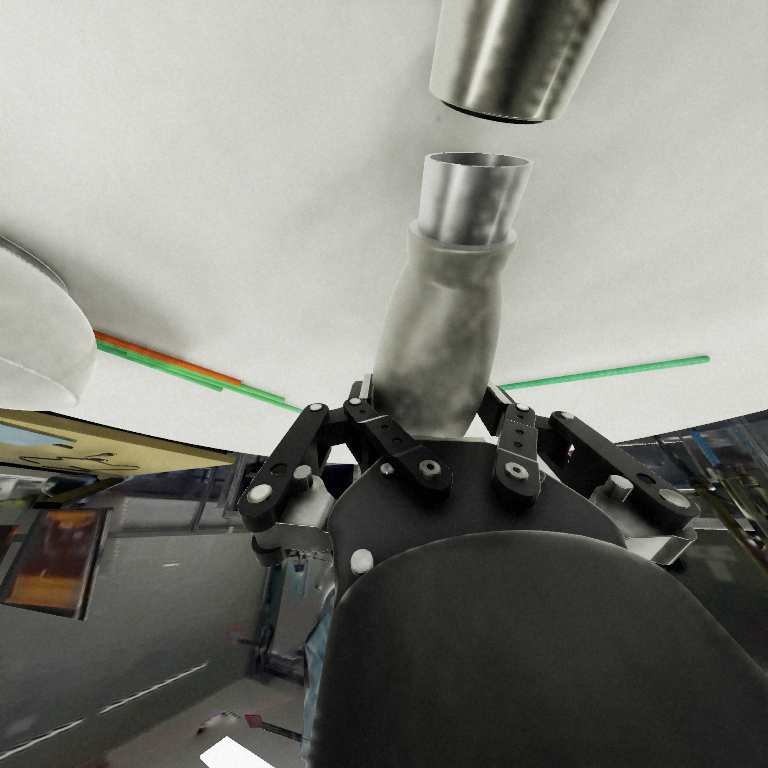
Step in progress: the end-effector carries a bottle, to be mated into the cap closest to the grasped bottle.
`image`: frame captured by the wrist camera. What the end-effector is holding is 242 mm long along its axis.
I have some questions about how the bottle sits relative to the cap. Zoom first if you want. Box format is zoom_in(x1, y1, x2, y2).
zoom_in(310, 20, 700, 410)
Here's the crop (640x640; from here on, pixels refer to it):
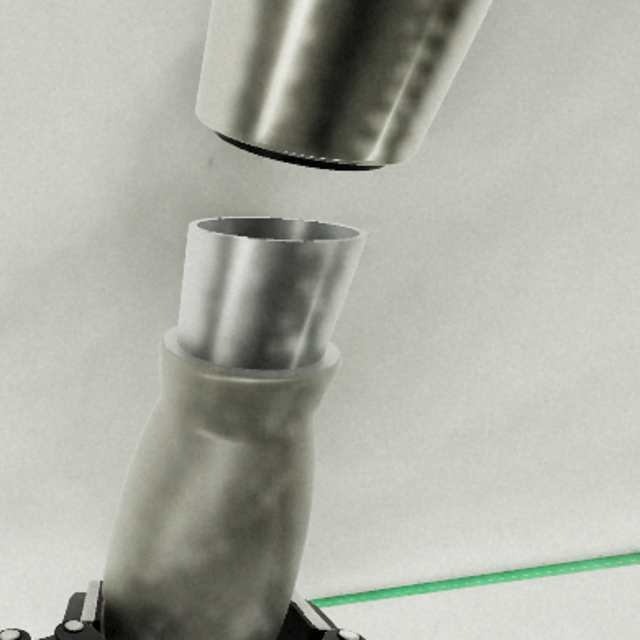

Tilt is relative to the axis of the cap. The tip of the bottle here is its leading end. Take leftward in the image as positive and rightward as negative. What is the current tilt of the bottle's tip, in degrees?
7°

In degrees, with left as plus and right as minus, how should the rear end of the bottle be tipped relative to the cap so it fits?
+7°

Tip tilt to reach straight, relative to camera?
9° toward the camera.

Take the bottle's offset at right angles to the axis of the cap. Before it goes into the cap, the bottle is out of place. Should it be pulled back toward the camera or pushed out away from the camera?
Pushed out

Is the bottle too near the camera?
Yes

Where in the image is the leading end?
(275, 227)

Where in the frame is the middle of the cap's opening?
(299, 142)

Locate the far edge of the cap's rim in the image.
(305, 125)

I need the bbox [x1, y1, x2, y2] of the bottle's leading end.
[188, 216, 368, 241]

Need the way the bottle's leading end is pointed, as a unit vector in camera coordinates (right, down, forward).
[0.01, -0.65, -0.76]

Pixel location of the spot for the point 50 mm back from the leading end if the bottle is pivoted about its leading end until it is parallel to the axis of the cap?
(204, 451)

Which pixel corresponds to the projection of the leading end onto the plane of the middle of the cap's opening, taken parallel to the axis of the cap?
(293, 172)
